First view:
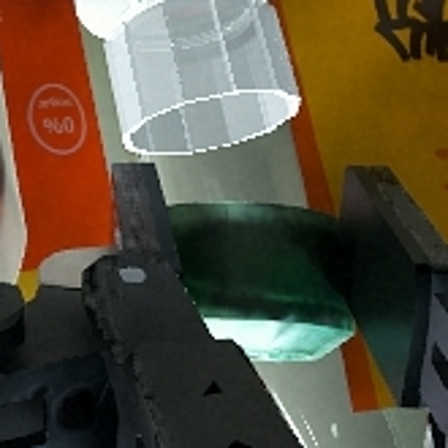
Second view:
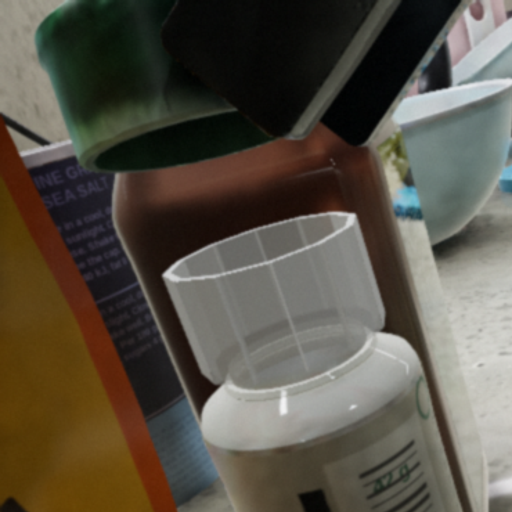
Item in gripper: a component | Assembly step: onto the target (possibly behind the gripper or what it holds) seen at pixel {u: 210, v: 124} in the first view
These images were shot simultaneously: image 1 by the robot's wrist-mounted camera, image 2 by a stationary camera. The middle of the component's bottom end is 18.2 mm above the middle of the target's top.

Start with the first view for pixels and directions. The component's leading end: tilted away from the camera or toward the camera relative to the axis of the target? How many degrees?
toward, 1°
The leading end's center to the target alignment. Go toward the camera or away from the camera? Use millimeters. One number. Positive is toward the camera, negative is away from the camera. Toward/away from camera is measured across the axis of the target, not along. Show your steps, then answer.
The first view: leading end at (234, 222), target at (210, 124)
The second view: leading end at (208, 141), target at (262, 243)
Let g be the gap along the axis, d the offset away from the first view's camera, and s the offset to the right in the first view
s ≈ 0.1 mm
In the first view it looks 18.1 mm out along the axis: 0.96 g + 0.29 d = 18.1
In the second view it looks -2.6 mm across the axis (right is positive): -0.98 d - 0.18 s = -2.6
Solving: g = 18.1 mm, d = 2.6 mm
=> 2.6
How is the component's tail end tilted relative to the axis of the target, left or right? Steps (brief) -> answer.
Leading end at (234, 222)
20 mm back along its center line: (235, 337)
If it were straight, that would be at (261, 335)
The difference has a component of 25.8 px left
At about 5.8 px/mm, that's 25.8 / 5.8 = 4.4 mm
Its tail end leans asin(4.4 / 20) = 13° that way, so its leading end points right
=> left
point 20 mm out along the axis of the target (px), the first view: (235, 230)
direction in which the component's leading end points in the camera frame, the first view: [0.04, -0.94, 0.33]
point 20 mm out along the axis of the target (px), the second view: (220, 126)
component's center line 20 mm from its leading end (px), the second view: (168, 16)
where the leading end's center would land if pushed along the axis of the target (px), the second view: (246, 247)
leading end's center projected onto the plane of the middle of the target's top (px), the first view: (212, 128)
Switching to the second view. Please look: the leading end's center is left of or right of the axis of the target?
left
